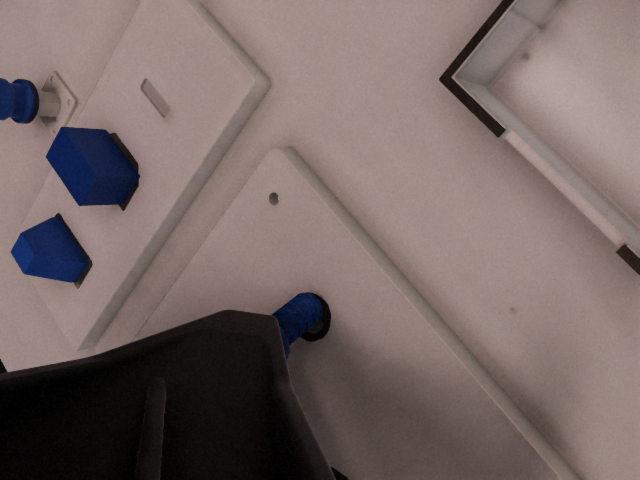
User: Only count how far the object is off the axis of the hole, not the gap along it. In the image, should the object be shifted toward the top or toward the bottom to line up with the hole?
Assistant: Toward the bottom
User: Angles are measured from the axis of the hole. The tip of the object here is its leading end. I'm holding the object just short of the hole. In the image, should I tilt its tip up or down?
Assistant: Down
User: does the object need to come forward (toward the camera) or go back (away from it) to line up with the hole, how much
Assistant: back, 2.1 mm
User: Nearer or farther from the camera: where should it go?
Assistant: farther
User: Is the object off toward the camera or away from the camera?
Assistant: toward the camera
